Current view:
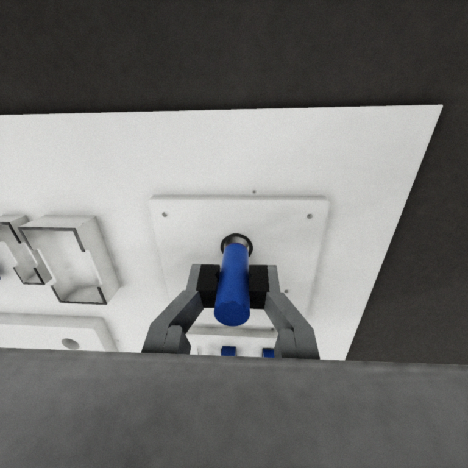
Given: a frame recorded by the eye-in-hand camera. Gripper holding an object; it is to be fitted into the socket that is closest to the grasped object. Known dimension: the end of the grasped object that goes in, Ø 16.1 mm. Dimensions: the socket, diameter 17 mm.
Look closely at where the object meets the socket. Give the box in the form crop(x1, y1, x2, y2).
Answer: crop(160, 210, 300, 350)
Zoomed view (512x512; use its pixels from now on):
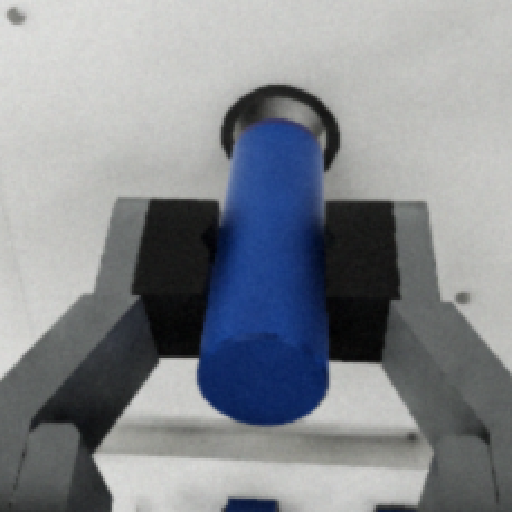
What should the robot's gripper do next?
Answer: It's lined up and straight, so slide it straight in.
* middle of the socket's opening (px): [279, 138]
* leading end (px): [277, 155]
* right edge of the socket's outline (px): [326, 143]
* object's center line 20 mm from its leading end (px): [272, 228]
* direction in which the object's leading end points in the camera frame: [0.05, -0.48, 0.88]
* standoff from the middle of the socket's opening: 6.0 mm
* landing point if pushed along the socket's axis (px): [279, 137]
